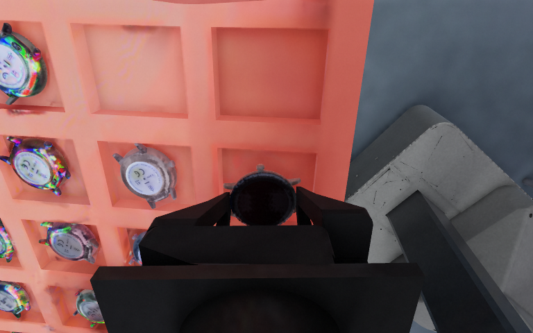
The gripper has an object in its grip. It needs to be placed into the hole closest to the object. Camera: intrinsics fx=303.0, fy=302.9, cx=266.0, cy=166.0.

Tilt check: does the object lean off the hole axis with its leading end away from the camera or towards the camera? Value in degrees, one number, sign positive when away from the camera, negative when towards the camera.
2
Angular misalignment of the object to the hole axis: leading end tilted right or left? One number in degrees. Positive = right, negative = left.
-7
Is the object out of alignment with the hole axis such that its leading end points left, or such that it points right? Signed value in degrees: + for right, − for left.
-7
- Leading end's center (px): (263, 194)
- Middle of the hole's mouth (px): (265, 186)
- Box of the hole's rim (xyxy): [216, 146, 318, 222]
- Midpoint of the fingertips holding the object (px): (263, 198)
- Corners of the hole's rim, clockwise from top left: (216, 146), (318, 152), (311, 222), (220, 215)
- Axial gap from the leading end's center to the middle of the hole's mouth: 1.2 cm
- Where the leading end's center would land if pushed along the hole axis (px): (265, 186)
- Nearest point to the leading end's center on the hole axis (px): (263, 195)
